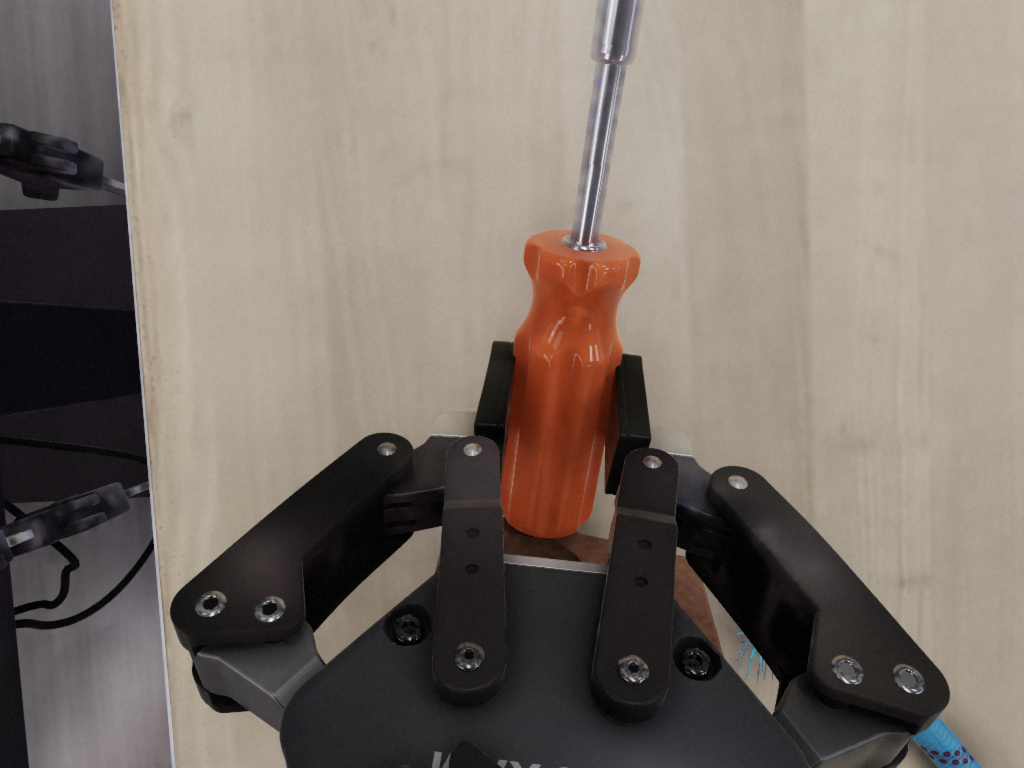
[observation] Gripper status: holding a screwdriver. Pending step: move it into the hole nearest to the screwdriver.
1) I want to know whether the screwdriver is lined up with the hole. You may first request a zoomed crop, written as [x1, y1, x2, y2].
[300, 170, 860, 730]
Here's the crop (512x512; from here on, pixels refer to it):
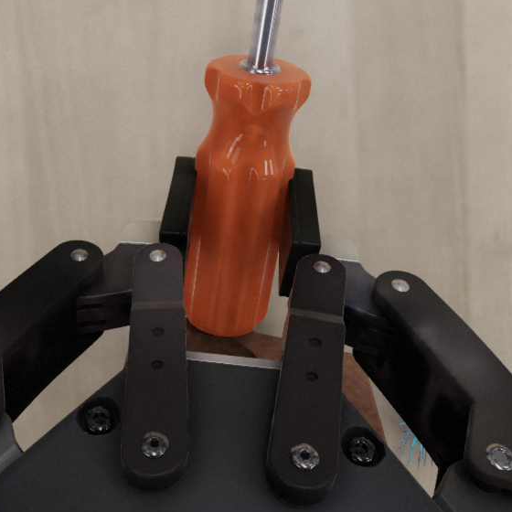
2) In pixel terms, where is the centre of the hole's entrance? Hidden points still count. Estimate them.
(215, 369)
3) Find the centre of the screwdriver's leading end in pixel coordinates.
(221, 315)
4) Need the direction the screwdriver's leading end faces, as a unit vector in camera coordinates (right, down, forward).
[-0.10, 0.88, 0.46]
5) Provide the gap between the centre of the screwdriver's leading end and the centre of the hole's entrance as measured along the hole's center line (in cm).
0.39
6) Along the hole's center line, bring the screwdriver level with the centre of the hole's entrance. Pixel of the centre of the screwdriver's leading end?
(218, 325)
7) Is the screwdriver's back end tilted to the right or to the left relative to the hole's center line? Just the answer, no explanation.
Left
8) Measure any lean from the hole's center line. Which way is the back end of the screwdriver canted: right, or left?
It's canted left.
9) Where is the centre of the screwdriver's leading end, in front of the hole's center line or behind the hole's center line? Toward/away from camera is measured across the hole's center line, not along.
Behind
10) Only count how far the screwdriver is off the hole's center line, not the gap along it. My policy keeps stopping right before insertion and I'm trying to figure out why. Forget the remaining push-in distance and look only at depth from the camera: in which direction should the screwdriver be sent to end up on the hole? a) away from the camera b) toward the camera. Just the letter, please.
b
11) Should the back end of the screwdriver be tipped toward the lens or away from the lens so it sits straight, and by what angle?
Away from the lens, 5°
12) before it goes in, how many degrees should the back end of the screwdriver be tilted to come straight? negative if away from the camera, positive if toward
-5°
